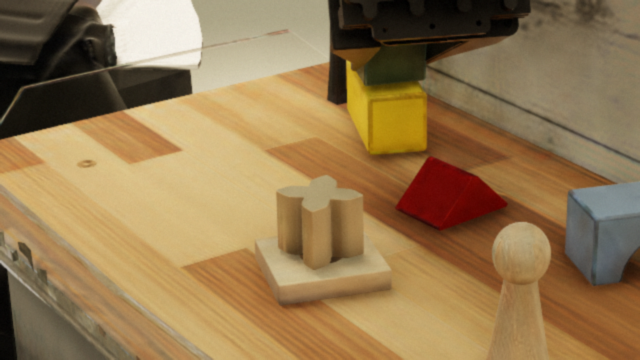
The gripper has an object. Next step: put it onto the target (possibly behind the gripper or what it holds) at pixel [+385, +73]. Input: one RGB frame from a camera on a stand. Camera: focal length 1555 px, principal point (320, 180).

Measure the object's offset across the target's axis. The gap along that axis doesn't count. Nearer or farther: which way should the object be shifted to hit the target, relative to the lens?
Farther
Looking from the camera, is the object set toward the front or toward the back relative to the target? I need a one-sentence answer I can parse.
It is set toward the front.
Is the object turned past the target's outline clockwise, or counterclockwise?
counterclockwise
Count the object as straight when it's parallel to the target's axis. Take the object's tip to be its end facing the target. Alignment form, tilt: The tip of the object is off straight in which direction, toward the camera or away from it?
The tip is off straight by 6° away from the camera.
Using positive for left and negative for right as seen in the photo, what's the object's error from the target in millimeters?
-0.8 mm
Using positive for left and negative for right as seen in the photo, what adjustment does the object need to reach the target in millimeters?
+0.8 mm
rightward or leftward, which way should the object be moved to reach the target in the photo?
leftward
